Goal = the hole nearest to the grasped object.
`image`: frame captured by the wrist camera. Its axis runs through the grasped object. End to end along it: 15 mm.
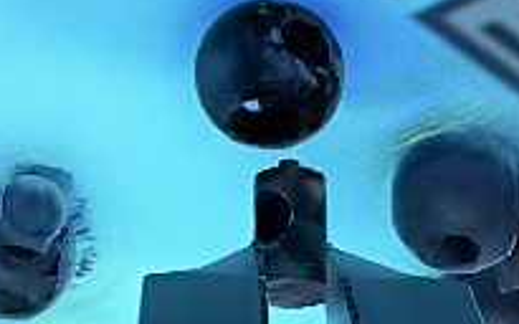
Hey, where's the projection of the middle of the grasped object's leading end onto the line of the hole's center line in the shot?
(266, 177)
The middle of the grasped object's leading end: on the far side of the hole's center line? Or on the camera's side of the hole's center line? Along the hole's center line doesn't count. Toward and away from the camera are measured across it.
camera's side
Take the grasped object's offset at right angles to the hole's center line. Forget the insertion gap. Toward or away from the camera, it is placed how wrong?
Too much toward the camera
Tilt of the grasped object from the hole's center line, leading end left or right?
left
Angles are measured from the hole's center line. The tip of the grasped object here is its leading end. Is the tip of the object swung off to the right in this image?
No.
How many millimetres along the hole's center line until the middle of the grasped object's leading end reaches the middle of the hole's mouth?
7.5 mm
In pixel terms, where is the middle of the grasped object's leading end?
(289, 162)
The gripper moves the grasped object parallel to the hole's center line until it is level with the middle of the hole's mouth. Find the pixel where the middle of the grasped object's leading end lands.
(290, 107)
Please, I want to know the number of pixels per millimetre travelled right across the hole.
8.5
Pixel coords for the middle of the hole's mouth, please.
(267, 122)
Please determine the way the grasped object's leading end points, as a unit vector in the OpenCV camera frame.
[0.03, -0.81, 0.58]
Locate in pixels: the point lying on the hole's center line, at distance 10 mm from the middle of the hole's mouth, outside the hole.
(265, 195)
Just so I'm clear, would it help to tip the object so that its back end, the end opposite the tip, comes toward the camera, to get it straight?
Yes
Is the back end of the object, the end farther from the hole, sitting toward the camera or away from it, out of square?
Away from it
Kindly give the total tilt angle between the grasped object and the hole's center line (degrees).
9 degrees
